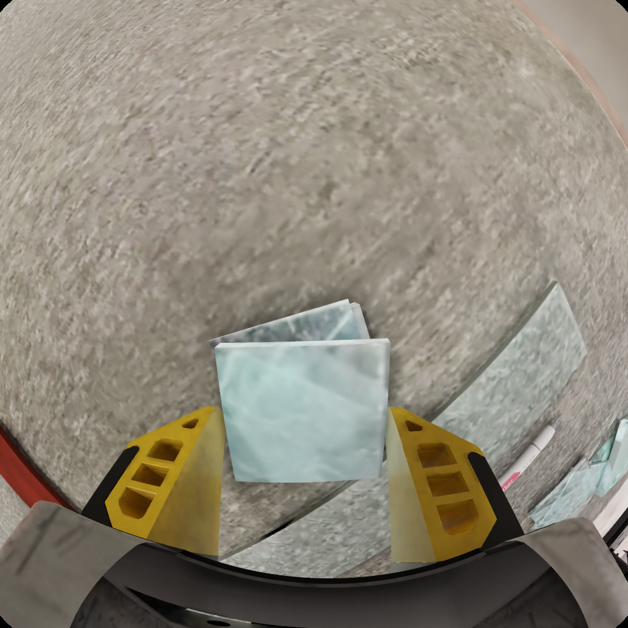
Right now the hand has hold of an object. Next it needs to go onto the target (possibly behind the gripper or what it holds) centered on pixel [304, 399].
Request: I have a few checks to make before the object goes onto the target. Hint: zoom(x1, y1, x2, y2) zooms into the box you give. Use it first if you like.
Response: zoom(100, 190, 420, 510)
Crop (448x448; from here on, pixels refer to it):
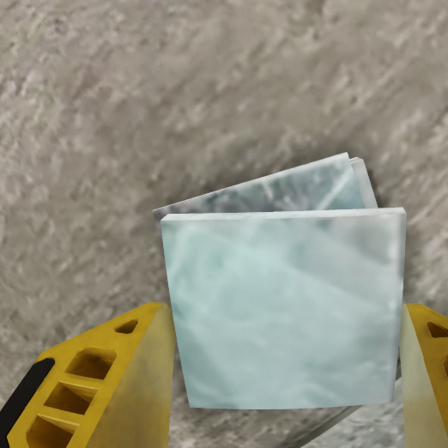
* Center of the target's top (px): [286, 292]
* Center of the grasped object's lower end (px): [285, 318]
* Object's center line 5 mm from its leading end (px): [283, 327]
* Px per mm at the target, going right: 3.2
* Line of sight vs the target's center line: 21.9°
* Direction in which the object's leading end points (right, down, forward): [0.05, -0.20, 0.98]
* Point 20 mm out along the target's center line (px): [288, 319]
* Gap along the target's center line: 12 mm
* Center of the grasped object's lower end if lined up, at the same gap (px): [287, 307]
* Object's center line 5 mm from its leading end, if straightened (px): [285, 326]
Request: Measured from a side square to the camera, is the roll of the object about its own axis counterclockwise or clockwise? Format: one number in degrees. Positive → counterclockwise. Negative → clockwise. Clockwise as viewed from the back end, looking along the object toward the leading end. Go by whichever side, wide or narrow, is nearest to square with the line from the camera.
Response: 10.7
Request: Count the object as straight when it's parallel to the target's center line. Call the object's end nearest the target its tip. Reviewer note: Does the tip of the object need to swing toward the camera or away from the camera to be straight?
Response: The tip needs to swing 5.4° away from the camera.
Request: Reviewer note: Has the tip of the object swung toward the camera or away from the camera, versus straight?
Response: The tip has swung 5.4° toward the camera.
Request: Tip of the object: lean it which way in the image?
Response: Left
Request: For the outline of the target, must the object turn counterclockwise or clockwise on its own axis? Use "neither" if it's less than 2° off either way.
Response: Counterclockwise
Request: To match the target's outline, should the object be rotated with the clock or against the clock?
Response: against
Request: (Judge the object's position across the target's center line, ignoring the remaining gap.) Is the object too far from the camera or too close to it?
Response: Too far from the camera, by 4 mm.
